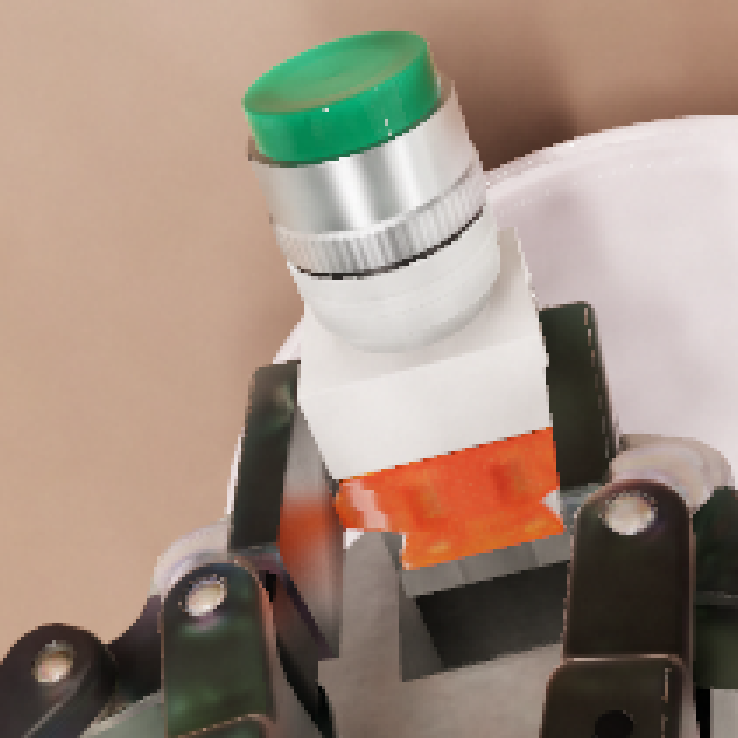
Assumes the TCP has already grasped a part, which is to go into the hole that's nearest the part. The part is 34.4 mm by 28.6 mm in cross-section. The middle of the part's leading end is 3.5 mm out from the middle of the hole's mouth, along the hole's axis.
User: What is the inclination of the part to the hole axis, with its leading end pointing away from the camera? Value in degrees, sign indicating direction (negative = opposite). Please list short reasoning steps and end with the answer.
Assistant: If it were straight, the part would be seen about 52° from end-on
It's seen about 46° from end-on
Its tail end leans 52 - 46 = 6° toward the camera, so its leading end points away from the camera
Answer: 6
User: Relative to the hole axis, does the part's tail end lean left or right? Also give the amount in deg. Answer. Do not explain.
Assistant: 0°
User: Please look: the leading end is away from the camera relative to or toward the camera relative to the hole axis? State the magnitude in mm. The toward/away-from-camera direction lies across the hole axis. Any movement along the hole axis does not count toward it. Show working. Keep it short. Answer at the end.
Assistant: Leading end at [499, 553], hole at [507, 589]
Gap along the axis ≈ 3.5 mm
Pushed straight in, it lands at [504, 569]
Its miss has a component of 19.4 px away from the camera
Scale that way ≈ 4.03 px/mm
Offset = 19.4 / 4.03 = 4.8 mm
Answer: Away, 4.8 mm
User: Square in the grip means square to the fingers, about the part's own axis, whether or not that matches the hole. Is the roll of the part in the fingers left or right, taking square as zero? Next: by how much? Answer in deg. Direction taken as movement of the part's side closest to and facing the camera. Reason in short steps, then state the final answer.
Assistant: Across its leading end, its midline runs from [406, 575] to [592, 530]
Square in the fingers, that would run from [406, 571] to [593, 534]
So it's rolled about 3° right
Answer: Right, 3°
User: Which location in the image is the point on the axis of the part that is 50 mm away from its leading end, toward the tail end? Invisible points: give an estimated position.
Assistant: [409, 290]
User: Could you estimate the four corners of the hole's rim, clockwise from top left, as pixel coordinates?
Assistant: [397, 559], [601, 503], [634, 622], [400, 682]
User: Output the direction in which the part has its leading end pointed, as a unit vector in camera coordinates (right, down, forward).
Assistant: [0.27, 0.78, 0.56]
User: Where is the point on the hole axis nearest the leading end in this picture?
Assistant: [501, 573]
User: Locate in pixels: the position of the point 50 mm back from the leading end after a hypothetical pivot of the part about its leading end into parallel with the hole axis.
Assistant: [401, 275]
